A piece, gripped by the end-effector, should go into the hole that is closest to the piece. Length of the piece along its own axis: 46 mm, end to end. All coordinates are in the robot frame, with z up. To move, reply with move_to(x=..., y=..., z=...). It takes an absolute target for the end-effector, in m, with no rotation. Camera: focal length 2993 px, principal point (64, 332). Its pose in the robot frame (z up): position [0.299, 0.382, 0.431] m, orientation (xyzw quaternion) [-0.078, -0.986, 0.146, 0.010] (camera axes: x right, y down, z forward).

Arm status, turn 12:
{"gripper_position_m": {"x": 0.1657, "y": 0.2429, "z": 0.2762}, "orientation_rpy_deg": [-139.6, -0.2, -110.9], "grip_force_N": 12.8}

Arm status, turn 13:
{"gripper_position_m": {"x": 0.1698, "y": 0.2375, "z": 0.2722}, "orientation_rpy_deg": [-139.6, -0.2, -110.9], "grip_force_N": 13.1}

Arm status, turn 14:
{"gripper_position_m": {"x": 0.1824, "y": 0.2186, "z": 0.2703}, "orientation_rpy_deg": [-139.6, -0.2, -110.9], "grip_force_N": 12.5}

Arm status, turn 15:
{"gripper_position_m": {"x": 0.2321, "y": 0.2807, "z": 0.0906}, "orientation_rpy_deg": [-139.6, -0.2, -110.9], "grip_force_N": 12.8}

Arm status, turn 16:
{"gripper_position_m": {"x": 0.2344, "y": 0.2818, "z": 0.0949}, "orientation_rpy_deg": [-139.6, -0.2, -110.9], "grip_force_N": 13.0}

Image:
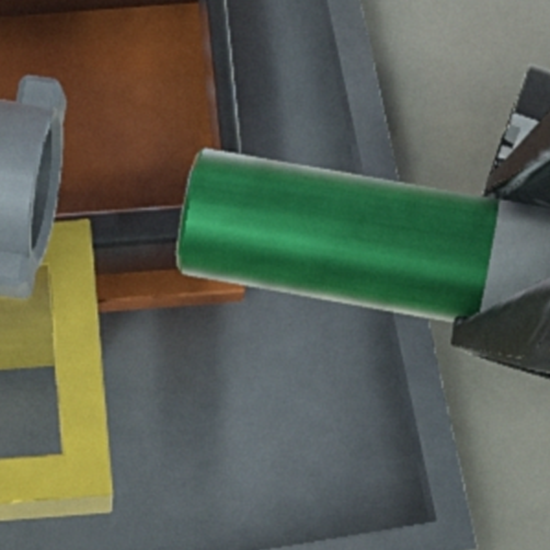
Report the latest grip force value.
13.0 N
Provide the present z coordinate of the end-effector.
0.0949 m
